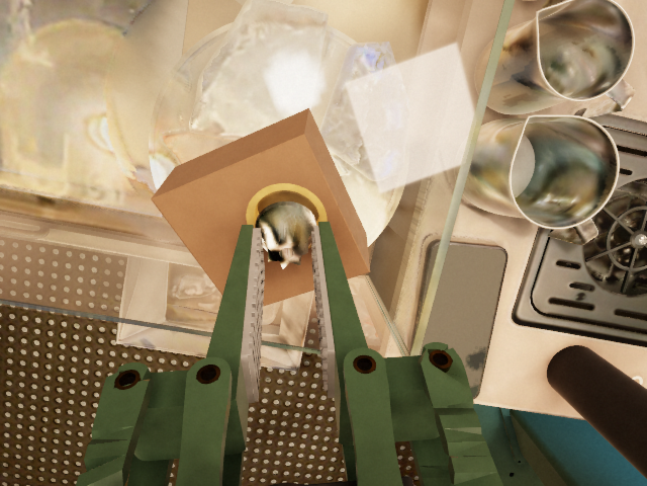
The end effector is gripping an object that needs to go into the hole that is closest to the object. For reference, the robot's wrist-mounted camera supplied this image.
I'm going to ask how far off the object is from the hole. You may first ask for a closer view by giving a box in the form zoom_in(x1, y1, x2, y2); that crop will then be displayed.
zoom_in(230, 150, 360, 280)
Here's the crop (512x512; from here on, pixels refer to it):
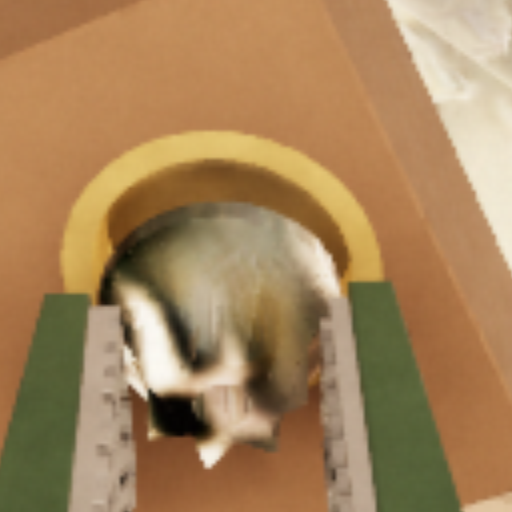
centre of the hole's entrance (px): (222, 275)
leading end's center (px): (220, 302)
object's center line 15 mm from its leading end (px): (222, 387)
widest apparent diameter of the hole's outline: 262 px
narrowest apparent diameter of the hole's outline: 220 px
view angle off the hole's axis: 32°
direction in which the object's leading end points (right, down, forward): [-0.08, -0.62, 0.78]
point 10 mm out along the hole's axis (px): (212, 323)
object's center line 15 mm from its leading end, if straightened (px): (205, 378)
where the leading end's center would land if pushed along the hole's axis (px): (222, 287)
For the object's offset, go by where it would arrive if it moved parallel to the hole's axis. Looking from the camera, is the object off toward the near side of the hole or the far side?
Far side
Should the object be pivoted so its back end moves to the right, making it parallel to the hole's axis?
no
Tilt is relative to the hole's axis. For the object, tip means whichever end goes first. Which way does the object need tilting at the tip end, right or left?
Right
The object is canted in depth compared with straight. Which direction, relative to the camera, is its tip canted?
Toward the camera
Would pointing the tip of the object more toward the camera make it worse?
Yes
